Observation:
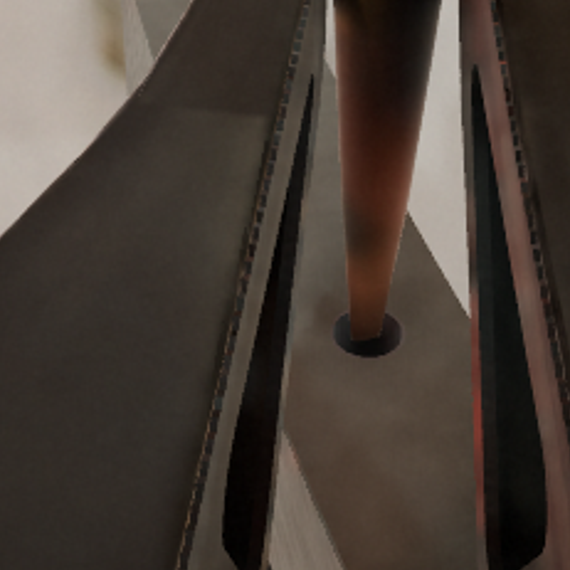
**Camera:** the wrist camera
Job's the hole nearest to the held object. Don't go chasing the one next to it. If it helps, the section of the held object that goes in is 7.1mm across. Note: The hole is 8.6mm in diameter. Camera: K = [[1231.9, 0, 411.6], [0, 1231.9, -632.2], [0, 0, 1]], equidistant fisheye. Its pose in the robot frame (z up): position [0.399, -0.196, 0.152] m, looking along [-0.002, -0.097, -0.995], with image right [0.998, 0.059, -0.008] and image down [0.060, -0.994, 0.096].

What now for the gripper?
Tilt the held object's rear end 12 degrees farther from the camera, pivoting on its leading end. Move the held object 2.2 mm farther from the camera. Then slide it straight in.
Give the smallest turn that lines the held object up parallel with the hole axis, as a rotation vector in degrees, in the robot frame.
[-12, 0, 0]
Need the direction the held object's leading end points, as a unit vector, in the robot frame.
[0.00, -0.98, -0.21]
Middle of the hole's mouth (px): (367, 332)
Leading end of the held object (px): (365, 338)
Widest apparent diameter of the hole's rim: 69 px
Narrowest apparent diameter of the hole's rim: 48 px
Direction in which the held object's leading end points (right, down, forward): [-0.06, 0.95, 0.30]
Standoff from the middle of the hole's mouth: 1.5 mm
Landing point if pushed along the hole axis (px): (365, 344)
